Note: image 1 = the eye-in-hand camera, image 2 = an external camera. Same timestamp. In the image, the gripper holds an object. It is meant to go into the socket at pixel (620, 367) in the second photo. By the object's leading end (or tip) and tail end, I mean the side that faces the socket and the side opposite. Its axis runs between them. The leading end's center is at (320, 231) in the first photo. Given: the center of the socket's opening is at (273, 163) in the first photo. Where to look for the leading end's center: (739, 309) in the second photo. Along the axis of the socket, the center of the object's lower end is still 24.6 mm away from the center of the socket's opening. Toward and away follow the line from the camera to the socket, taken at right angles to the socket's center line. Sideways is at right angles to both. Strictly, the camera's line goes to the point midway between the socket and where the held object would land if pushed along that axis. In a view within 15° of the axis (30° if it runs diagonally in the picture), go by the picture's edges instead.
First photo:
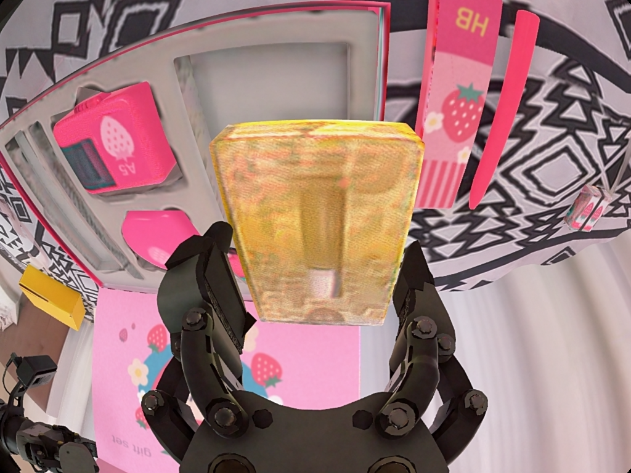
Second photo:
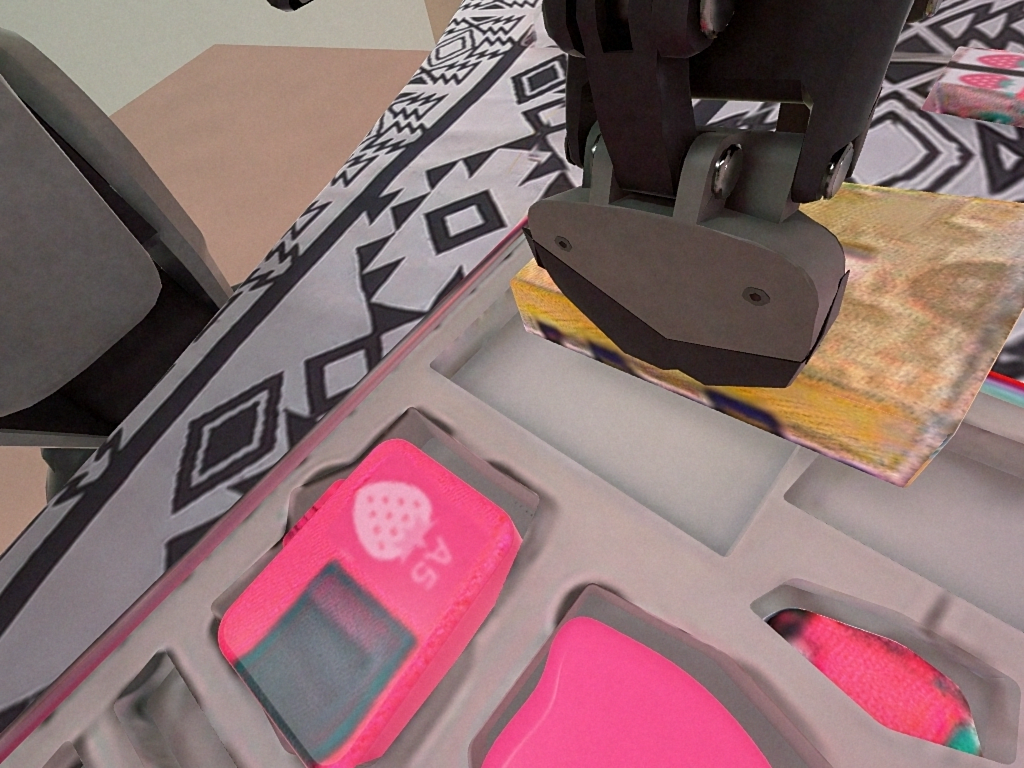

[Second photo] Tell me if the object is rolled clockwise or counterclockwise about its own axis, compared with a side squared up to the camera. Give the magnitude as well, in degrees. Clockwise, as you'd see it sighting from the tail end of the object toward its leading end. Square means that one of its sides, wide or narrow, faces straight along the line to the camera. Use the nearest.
18 degrees clockwise

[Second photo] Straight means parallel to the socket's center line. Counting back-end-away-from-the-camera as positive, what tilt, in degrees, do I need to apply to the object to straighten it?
-4 degrees

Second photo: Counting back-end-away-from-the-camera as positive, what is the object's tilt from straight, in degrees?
4 degrees

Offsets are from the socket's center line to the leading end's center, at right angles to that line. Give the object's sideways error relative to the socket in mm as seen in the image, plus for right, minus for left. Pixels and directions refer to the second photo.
+34.2 mm

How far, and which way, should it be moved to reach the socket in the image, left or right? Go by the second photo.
34.2 mm left

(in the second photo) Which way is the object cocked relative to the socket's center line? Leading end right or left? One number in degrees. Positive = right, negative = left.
+8

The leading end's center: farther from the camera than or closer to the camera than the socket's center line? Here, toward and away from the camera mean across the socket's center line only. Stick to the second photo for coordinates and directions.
Farther

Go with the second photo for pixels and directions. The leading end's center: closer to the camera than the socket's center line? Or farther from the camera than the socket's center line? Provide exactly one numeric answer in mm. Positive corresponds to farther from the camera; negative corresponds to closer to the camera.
+14.7
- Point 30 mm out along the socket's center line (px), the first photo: (264, 199)
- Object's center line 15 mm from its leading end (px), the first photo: (320, 250)
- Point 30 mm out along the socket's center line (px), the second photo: (624, 315)
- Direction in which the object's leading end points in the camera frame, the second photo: [0.26, 0.61, 0.75]
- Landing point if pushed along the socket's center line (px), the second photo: (722, 354)
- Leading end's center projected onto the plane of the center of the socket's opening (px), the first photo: (321, 200)

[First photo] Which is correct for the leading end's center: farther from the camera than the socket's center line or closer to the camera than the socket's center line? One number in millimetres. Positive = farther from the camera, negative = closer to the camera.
+22.8
